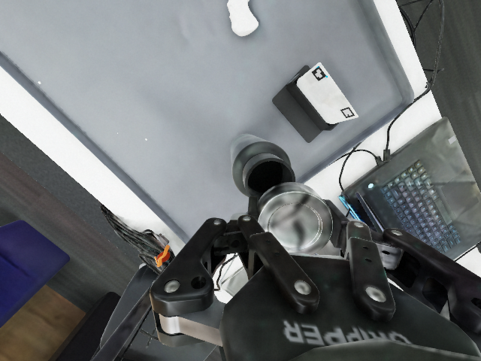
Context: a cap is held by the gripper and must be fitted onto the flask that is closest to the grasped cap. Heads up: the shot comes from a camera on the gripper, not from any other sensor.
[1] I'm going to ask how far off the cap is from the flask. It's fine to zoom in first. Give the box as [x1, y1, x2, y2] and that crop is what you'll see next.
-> [220, 140, 370, 290]
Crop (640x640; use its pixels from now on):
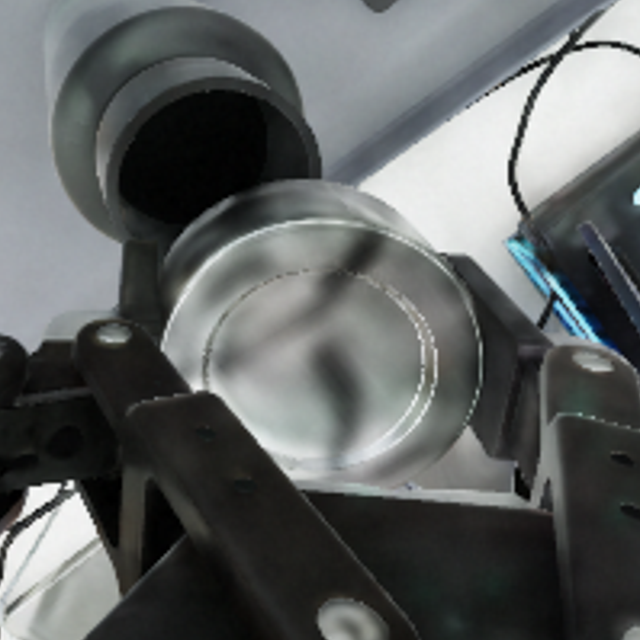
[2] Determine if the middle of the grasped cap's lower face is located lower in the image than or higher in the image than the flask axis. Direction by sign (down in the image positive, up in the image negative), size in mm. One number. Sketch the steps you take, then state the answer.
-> Leading end at [294, 314], flask at [214, 185]
Gap along the axis ≈ 25.9 mm
Pushed straight on, it lands at [259, 263]
Its miss has a component of 79.3 px down in the image
Scale that way ≈ 4.13 px/mm
Offset = 79.3 / 4.13 = 19.2 mm
Answer: +19.2
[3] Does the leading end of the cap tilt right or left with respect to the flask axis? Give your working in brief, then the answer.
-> Leading end at [294, 314]
20 mm back along its center line: [314, 366]
If it were straight, that would be at [330, 366]
The difference has a component of 15.9 px left
At about 5.59 px/mm, that's 15.9 / 5.59 = 2.8 mm
Its tail end leans asin(2.8 / 20) = 8° that way, so its leading end points right
Answer: Right
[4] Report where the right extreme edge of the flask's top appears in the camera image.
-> [323, 183]
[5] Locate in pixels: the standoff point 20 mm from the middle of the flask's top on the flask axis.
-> [236, 215]
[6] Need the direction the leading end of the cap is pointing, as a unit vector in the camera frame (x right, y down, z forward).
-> [0.08, -0.29, 0.96]
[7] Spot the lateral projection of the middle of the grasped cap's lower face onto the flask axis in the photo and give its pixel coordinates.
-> [244, 225]
